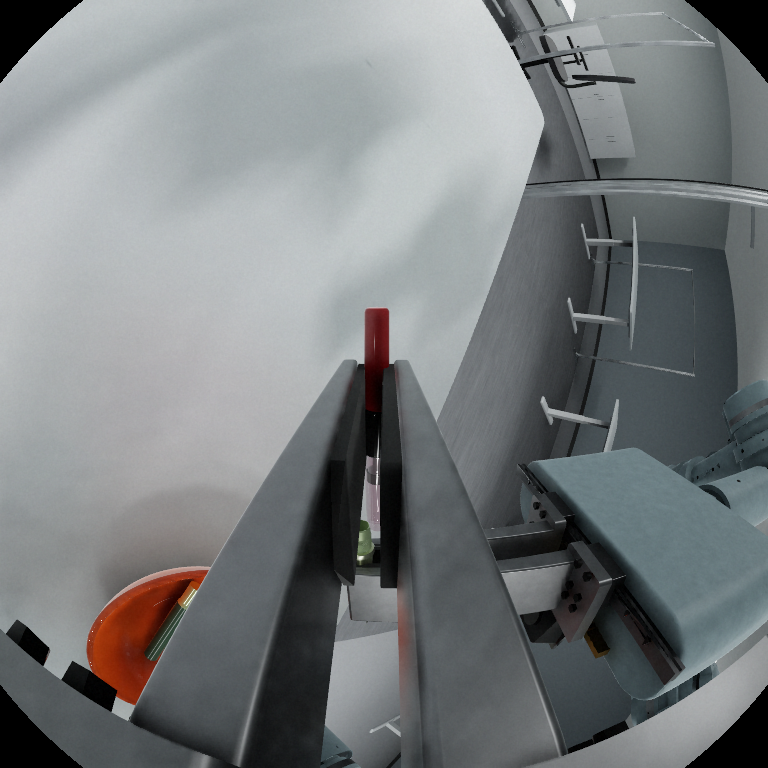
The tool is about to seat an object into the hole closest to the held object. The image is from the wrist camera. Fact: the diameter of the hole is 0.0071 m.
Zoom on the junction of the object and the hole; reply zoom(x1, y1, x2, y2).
zoom(320, 420, 490, 590)
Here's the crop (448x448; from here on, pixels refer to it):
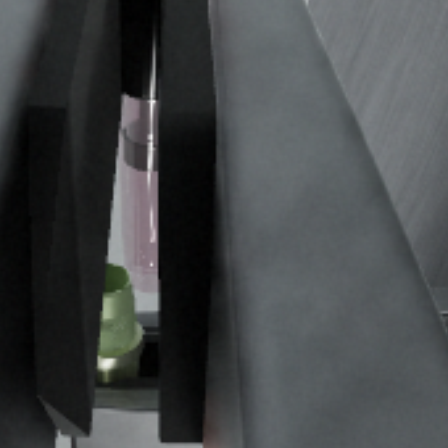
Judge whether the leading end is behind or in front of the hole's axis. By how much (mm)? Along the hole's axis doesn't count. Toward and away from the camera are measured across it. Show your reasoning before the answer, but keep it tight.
Leading end at (151, 279), hole at (102, 278)
Gap along the axis ≈ 5.8 mm
Pushed straight in, it lands at (151, 313)
Its miss has a component of 35.8 px toward the viewer
Scale that way ≈ 4.39 px/mm
Offset = 35.8 / 4.39 = 8.2 mm
=> in front, 8.2 mm
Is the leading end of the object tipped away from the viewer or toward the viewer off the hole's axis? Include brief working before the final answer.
If it were straight, the object would be seen about 53° from end-on
It's seen about 48° from end-on
Its tail end leans 53 - 48 = 5° toward the viewer, so its leading end points away from the viewer
=> away
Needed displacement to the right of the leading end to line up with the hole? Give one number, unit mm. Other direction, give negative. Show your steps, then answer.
Leading end at (151, 279), hole at (102, 278)
Gap along the axis ≈ 5.8 mm
Pushed straight in, it lands at (151, 313)
Its miss has a component of 48.1 px to the right
Scale that way ≈ 7.39 px/mm
Offset = 48.1 / 7.39 = 6.5 mm
=> -6.5
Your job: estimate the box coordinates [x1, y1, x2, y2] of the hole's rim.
[77, 263, 128, 293]
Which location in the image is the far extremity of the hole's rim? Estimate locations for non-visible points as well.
(103, 263)
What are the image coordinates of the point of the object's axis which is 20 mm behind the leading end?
(150, 153)
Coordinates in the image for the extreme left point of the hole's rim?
(76, 278)
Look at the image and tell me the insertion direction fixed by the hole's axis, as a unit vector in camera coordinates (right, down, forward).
[-0.01, 0.98, 0.22]
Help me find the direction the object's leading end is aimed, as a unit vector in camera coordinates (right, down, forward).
[0.00, 0.95, 0.31]
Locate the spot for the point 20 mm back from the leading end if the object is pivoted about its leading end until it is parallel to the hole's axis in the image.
(151, 145)
